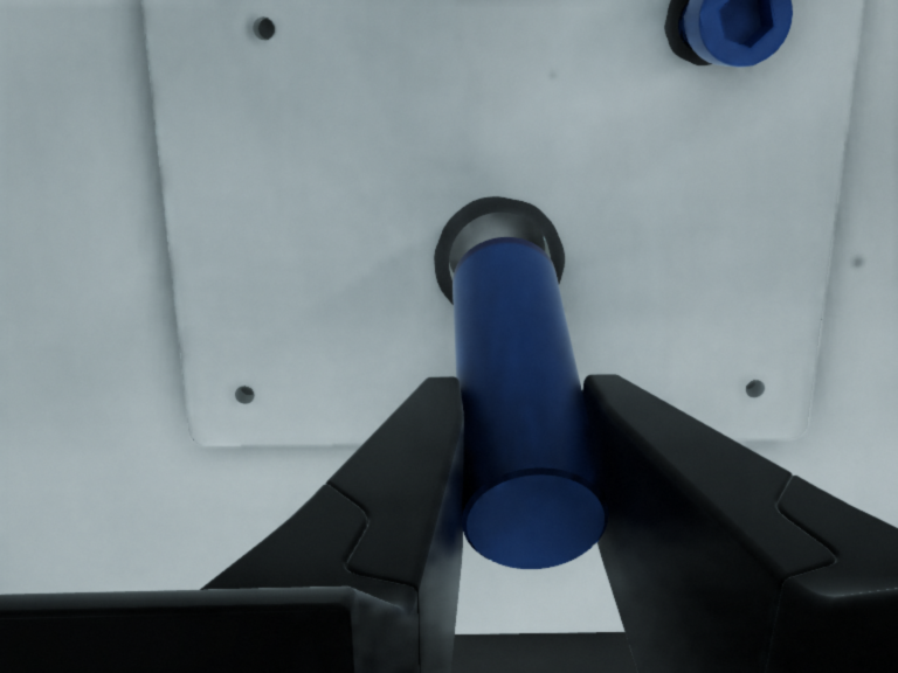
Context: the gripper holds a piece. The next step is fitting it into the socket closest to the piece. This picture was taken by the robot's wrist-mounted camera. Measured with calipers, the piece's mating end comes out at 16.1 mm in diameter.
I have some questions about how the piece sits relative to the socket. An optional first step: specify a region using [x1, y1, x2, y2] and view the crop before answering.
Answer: [220, 163, 730, 673]
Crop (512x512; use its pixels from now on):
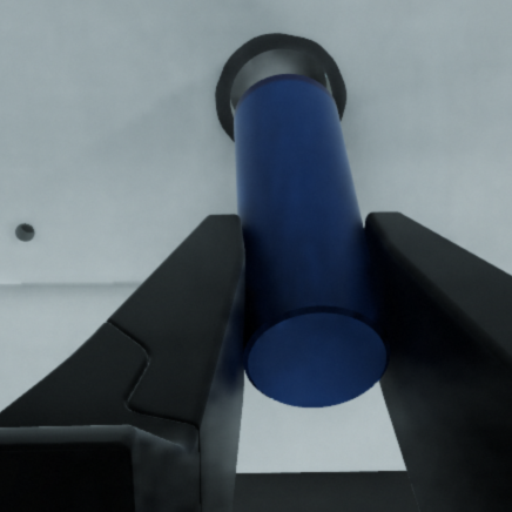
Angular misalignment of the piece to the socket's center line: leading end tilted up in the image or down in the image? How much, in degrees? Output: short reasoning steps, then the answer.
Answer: Leading end at (285, 117)
50 mm back along its center line: (317, 361)
If it were straight, that would be at (321, 243)
The difference has a component of 127.1 px down in the image
At about 8.63 px/mm, that's 127.1 / 8.63 = 14.7 mm
Its tail end leans asin(14.7 / 50) = 17° that way, so its leading end points up in the image
=> 17° up
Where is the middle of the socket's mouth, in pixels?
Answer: (281, 99)
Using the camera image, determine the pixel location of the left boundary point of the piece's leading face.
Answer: (233, 117)
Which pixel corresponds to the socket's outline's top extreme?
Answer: (282, 48)
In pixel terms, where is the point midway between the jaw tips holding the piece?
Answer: (290, 252)
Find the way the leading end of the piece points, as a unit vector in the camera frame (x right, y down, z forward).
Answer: [-0.02, -0.58, 0.81]
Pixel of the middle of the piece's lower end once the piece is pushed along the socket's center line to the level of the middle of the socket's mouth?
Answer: (280, 99)
